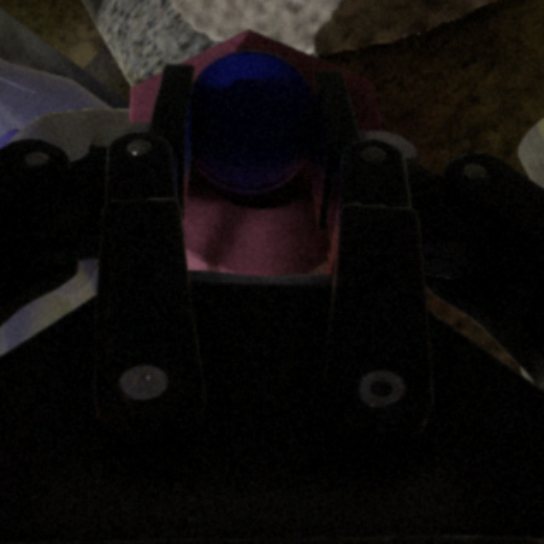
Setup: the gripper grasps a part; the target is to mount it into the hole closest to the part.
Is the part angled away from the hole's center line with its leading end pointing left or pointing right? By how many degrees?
Right, 1 deg
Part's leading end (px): (248, 138)
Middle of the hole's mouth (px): (260, 147)
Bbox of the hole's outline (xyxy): [194, 91, 326, 209]
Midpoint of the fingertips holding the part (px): (250, 102)
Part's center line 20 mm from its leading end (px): (252, 99)
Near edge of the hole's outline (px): (248, 208)
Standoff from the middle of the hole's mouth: 4.7 mm
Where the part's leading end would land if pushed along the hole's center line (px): (246, 146)
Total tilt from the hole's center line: 3 deg
